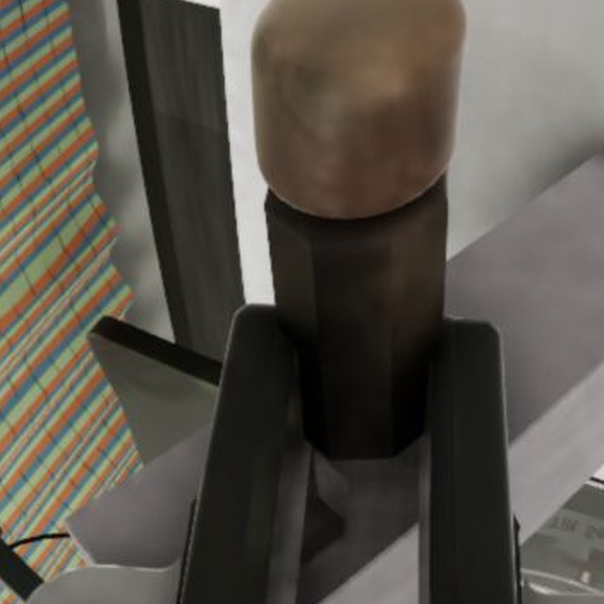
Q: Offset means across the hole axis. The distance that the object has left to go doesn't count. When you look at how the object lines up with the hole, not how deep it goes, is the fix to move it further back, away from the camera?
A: No
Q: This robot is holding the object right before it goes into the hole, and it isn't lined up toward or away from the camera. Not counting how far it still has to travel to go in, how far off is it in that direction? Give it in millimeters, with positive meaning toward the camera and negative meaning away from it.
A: -4.0 mm
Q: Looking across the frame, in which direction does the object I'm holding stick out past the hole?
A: To the right.
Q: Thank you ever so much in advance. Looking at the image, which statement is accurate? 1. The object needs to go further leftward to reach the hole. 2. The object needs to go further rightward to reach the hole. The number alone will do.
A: 1
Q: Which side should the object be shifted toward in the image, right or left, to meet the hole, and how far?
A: Left, 10.7 mm
